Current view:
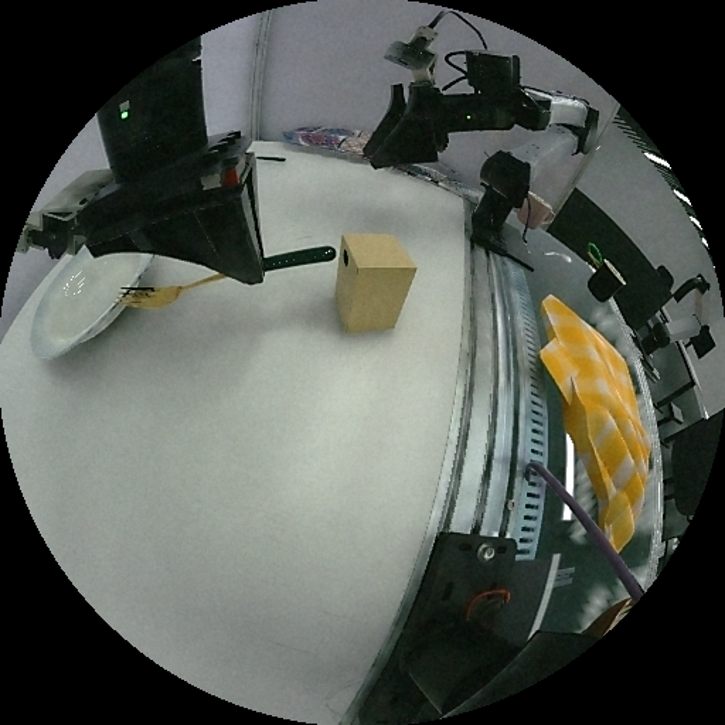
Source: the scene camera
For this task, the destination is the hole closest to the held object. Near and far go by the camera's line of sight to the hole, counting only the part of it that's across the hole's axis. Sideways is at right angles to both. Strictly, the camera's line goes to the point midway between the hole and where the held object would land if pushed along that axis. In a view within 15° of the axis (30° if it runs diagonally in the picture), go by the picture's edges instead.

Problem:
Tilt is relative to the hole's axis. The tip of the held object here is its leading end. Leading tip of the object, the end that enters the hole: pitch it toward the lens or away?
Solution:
Away
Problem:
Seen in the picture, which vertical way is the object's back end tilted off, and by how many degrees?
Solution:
Down, 5.6°
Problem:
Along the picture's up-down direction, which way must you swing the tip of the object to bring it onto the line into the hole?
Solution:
Downward
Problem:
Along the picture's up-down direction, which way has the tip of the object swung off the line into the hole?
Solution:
Upward
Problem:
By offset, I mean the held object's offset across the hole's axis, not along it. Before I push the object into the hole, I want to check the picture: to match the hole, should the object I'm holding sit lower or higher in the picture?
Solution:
lower
